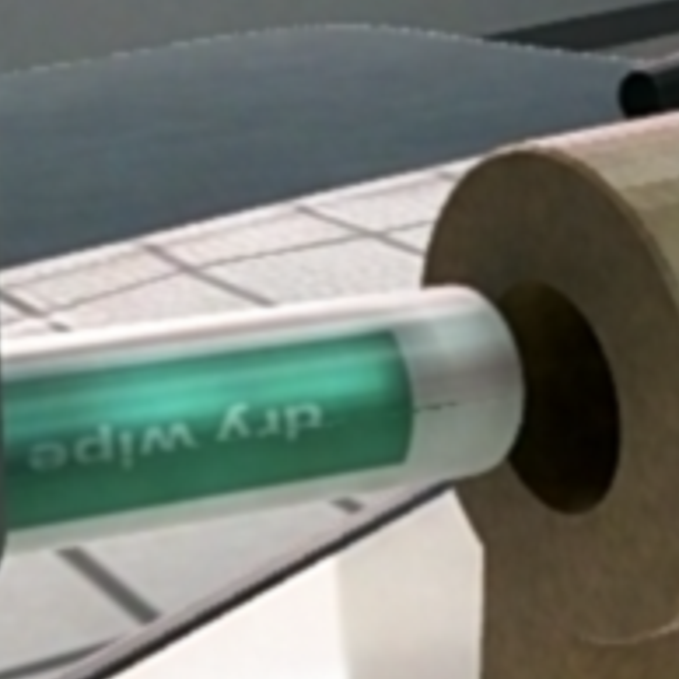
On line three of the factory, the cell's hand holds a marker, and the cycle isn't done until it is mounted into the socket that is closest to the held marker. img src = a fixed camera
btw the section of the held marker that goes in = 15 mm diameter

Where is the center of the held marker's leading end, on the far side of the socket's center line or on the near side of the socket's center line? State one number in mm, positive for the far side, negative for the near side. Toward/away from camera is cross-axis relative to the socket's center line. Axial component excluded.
+2.6
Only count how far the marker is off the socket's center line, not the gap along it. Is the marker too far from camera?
Yes
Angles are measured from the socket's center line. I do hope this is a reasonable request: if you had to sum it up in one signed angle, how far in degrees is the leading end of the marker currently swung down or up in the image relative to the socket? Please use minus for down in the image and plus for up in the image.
-4°
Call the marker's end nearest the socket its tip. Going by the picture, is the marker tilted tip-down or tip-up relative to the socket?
tip-down
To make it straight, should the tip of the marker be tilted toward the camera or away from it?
The tip should be tilted 7° toward the camera.
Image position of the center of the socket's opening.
(548, 398)
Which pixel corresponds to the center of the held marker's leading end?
(472, 378)
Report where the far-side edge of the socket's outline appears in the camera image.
(488, 411)
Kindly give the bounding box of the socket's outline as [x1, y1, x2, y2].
[482, 280, 621, 515]
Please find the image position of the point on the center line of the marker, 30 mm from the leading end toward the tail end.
(137, 429)
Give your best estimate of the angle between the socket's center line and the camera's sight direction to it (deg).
58°
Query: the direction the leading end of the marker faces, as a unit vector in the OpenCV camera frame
[0.89, -0.13, 0.44]
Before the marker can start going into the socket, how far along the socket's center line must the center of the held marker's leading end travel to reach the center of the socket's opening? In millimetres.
4.7 mm
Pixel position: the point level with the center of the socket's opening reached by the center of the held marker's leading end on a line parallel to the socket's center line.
(522, 366)
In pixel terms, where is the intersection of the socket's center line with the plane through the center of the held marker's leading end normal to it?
(497, 410)
